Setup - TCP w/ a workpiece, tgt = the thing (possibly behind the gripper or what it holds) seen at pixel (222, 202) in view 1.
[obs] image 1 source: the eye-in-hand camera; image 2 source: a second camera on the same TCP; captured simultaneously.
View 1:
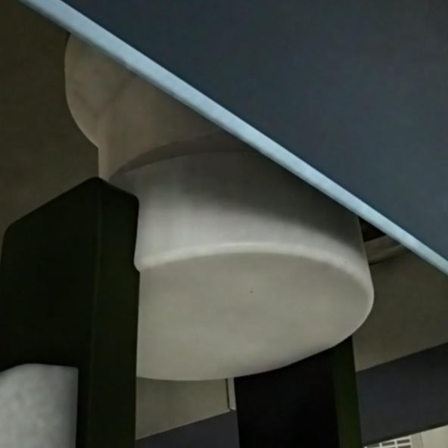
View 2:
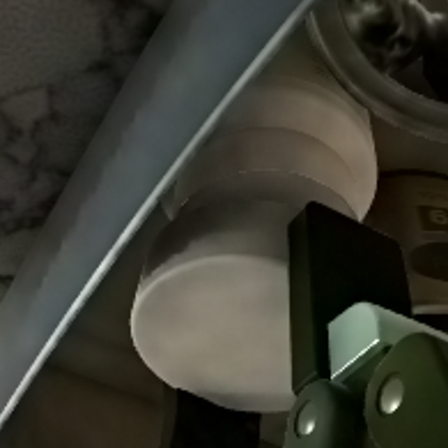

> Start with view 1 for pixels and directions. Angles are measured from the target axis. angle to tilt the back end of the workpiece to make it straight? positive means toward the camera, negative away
-4°
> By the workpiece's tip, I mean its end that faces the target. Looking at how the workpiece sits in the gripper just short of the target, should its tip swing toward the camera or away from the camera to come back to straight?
Its tip should swing 4° toward the camera.
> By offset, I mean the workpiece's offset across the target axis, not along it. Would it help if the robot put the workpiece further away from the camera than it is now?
Yes
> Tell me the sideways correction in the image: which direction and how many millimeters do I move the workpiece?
Right, 2 mm
